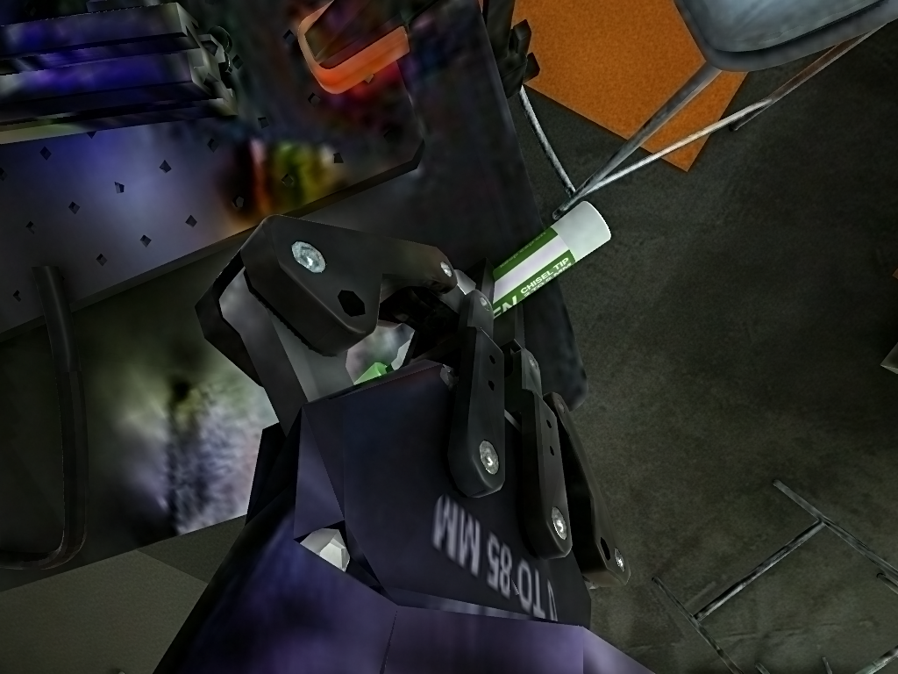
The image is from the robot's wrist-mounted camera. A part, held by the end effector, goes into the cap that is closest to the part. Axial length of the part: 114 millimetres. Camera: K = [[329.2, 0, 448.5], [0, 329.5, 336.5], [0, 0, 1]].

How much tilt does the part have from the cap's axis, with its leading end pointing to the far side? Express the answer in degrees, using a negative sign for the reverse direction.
8.1

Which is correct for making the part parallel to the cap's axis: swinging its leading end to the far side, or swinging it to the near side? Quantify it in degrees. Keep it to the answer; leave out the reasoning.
8.1° to the near side

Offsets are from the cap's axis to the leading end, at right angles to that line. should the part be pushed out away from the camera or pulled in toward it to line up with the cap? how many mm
pushed out away from the camera, 5 mm

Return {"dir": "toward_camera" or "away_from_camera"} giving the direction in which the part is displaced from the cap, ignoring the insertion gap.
{"dir": "toward_camera"}

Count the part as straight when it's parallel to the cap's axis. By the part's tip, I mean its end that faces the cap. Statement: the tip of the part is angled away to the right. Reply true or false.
false

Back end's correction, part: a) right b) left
b

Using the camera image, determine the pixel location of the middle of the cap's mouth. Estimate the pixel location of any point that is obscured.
(387, 374)

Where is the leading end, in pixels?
(388, 371)

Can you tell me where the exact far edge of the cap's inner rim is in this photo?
(390, 370)

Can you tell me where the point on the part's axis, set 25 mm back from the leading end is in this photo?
(426, 343)

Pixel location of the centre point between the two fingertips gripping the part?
(485, 293)

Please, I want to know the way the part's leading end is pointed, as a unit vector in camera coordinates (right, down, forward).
[-0.78, 0.56, 0.29]

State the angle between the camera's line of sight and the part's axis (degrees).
61.0

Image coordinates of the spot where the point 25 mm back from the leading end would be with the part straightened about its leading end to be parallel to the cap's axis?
(422, 336)

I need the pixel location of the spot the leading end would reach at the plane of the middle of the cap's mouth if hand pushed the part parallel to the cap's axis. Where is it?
(384, 376)

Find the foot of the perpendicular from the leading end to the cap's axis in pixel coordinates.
(391, 369)
